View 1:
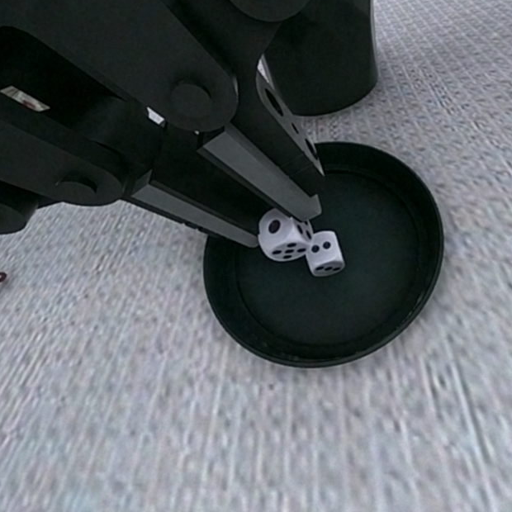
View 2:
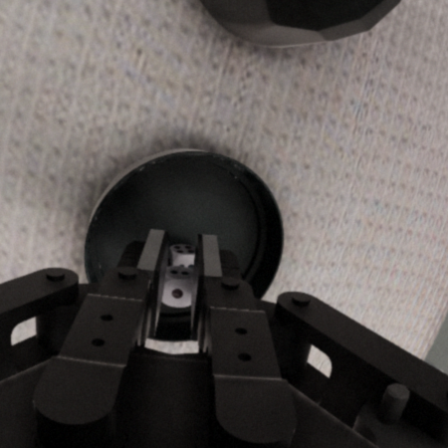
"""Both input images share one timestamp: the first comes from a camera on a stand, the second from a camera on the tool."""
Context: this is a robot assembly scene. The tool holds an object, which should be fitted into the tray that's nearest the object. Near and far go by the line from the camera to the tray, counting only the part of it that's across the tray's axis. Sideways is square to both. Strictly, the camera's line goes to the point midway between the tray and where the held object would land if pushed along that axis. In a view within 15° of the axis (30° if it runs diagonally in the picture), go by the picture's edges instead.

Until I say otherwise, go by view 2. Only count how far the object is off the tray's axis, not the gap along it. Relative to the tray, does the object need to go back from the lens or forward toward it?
Forward toward the lens, 4 mm.
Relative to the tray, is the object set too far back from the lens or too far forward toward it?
Too far back from the lens, 4 mm.
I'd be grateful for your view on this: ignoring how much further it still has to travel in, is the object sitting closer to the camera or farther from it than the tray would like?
farther
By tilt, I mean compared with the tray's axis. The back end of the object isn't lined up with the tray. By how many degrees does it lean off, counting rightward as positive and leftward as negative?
-15°
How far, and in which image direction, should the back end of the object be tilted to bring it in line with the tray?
15° to the right
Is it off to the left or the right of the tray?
left
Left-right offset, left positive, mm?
8 mm
